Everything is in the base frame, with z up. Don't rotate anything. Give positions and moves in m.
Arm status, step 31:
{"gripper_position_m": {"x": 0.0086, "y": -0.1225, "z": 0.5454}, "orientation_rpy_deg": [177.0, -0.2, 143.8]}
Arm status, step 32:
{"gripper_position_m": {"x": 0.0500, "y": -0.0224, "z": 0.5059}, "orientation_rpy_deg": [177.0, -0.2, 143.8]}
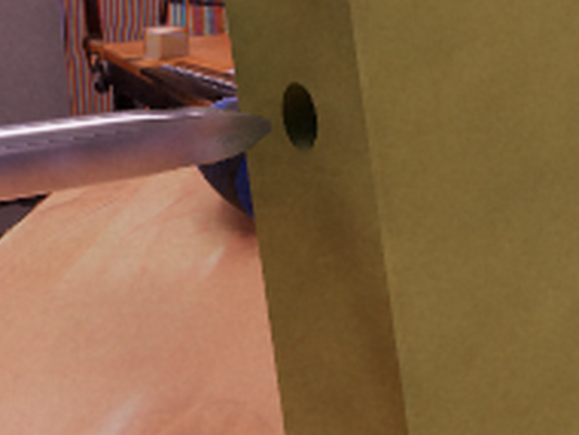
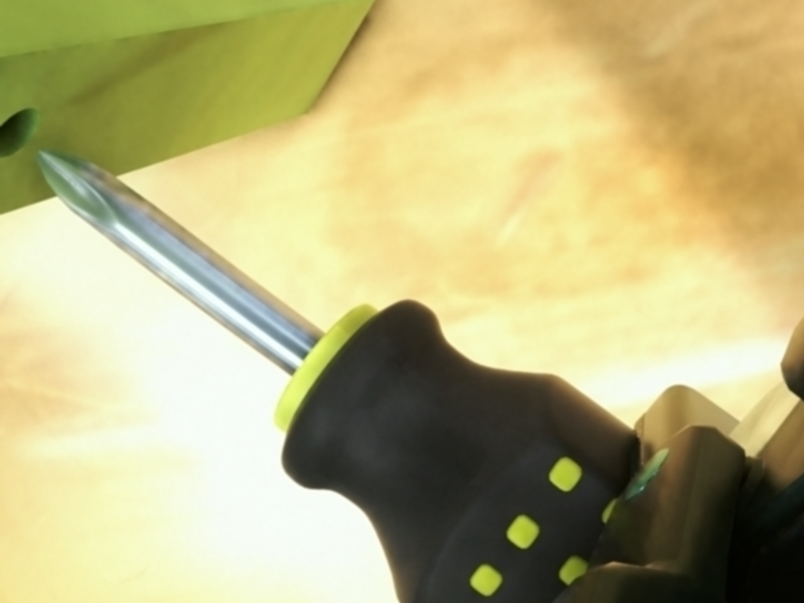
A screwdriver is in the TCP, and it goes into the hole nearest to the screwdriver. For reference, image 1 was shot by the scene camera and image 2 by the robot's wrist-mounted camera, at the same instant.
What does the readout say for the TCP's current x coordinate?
0.0500
